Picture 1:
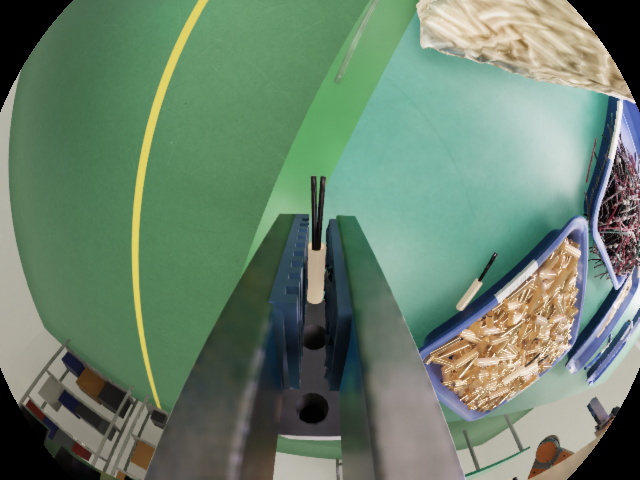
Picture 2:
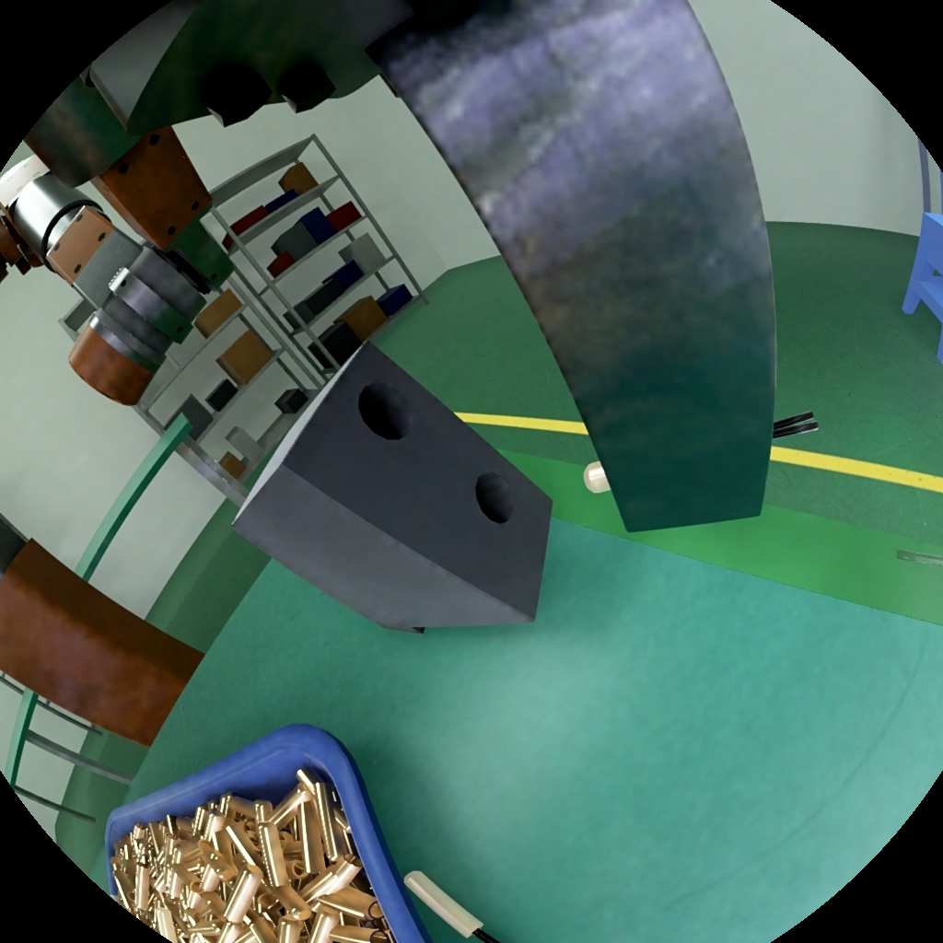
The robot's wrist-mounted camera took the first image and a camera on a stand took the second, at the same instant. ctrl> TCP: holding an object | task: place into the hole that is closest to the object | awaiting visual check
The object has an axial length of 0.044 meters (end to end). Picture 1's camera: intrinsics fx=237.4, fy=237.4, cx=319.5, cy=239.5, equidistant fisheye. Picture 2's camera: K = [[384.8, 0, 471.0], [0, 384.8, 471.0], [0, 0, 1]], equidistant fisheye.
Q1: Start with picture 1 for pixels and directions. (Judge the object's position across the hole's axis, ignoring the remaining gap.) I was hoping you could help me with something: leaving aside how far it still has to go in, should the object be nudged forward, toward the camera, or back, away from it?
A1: forward

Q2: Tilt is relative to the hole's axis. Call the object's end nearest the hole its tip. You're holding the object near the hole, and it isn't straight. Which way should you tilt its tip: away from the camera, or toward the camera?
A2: away

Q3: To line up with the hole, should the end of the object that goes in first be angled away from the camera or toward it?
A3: away

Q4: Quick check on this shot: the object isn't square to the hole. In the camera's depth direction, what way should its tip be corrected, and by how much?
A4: Away from the camera, 7.0°
